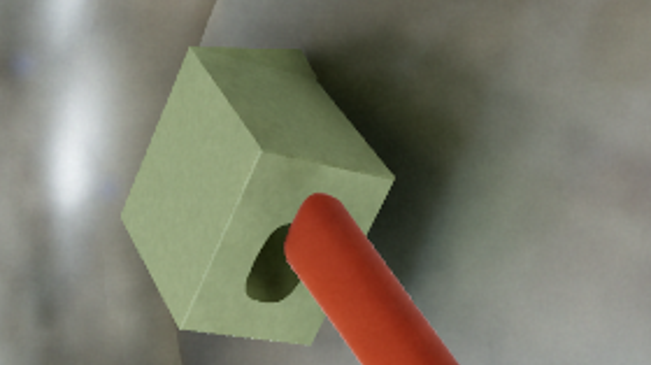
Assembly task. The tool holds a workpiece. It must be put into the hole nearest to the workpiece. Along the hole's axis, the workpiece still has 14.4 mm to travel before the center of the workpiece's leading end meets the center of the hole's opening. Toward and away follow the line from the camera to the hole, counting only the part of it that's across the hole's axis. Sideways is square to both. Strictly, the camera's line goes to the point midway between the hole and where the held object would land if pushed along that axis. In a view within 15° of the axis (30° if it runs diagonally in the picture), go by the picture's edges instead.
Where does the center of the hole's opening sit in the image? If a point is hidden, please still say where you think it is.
[281, 263]
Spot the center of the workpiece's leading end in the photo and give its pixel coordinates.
[303, 217]
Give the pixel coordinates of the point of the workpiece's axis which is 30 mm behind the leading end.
[363, 300]
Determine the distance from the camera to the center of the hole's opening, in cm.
30.4 cm
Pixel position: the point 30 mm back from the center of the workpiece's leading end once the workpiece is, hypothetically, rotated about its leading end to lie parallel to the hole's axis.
[363, 303]
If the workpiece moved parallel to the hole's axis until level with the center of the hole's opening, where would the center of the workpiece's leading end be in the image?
[278, 180]
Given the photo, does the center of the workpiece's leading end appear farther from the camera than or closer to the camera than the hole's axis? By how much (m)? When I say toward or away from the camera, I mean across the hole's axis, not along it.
Closer, 0.0198 m
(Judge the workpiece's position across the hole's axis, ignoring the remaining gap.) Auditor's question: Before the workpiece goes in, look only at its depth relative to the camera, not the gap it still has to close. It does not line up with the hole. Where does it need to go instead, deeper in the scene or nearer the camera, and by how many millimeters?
Deeper in the scene, 19.8 mm
